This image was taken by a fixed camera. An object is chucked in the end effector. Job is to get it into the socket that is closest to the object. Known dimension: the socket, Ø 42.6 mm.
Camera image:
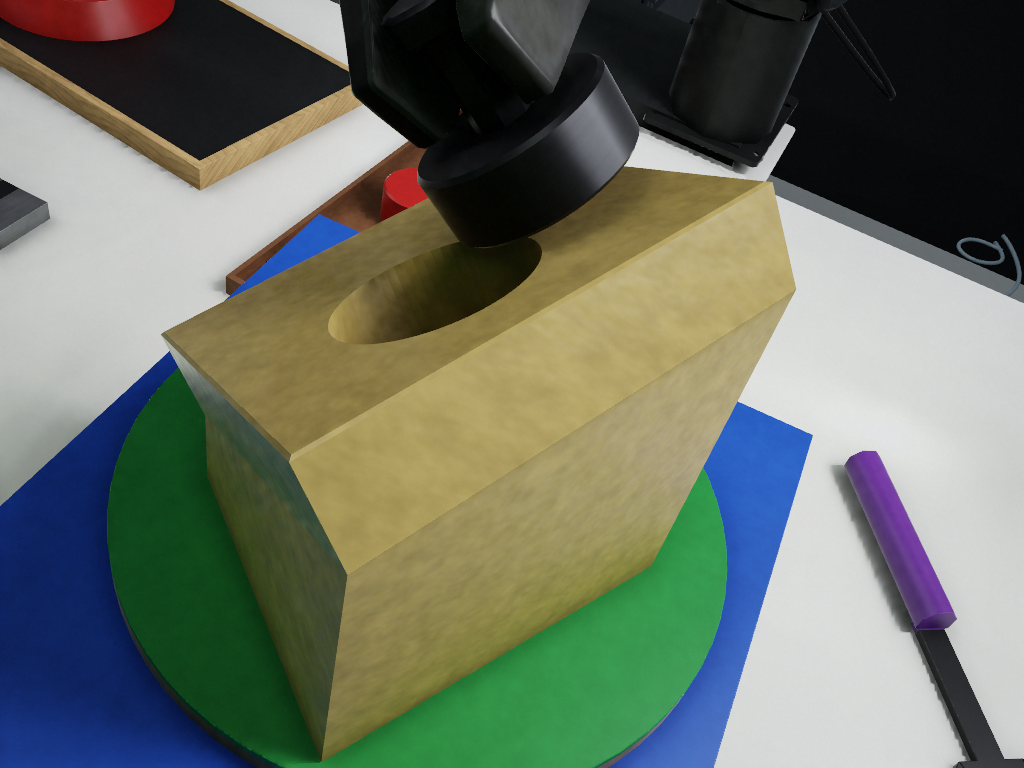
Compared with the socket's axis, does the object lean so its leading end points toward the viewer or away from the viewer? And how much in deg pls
Away, 4°
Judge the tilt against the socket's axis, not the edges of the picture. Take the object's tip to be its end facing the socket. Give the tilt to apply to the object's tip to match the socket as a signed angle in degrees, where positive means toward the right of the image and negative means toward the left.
-13°
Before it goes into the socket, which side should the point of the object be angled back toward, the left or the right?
It should be angled back toward the left.
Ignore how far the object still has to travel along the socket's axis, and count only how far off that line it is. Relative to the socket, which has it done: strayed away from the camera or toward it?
away
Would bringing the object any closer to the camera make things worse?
No
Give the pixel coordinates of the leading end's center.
[546, 182]
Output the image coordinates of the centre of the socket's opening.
[433, 285]
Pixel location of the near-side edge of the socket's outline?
[440, 328]
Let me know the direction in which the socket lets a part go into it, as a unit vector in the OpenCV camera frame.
[0.32, 0.84, 0.44]
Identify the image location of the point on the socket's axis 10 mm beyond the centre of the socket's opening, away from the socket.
[414, 237]
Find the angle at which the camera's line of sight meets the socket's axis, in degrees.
71°
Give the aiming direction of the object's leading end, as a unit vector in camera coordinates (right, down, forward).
[0.52, 0.71, 0.48]
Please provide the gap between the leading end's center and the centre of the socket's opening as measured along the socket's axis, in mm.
6 mm
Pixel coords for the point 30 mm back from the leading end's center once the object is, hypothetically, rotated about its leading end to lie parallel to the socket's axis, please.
[497, 32]
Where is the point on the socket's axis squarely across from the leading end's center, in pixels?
[421, 255]
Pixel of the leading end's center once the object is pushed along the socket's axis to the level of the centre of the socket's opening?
[556, 212]
